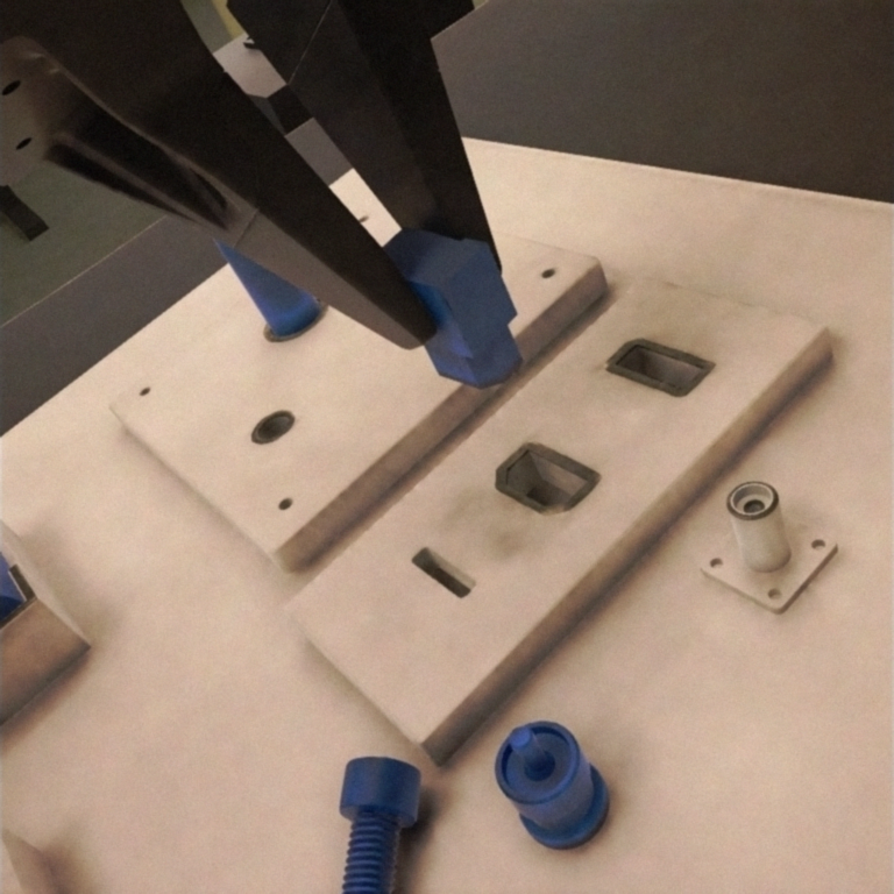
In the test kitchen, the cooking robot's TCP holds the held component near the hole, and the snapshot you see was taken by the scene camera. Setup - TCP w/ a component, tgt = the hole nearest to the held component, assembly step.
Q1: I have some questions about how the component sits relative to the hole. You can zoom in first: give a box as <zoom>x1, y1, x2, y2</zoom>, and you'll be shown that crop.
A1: <zoom>300, 90, 750, 540</zoom>
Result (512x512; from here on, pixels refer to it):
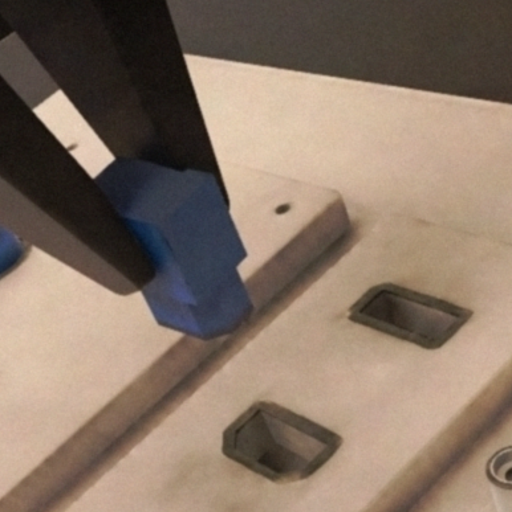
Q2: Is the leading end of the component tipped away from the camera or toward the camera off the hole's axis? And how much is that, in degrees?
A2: away, 1 degree
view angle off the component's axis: 54 degrees
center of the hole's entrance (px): [274, 443]
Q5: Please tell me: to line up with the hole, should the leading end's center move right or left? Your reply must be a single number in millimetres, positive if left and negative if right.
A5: -2.2
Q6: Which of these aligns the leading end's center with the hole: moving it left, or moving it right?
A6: right
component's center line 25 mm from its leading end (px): [139, 191]
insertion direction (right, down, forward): [0.38, 0.69, 0.62]
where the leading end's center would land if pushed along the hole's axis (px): [261, 443]
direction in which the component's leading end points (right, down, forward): [0.37, 0.67, 0.64]
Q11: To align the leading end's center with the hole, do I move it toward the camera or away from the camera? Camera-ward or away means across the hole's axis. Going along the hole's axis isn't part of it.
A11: toward
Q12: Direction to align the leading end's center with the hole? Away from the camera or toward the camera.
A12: toward
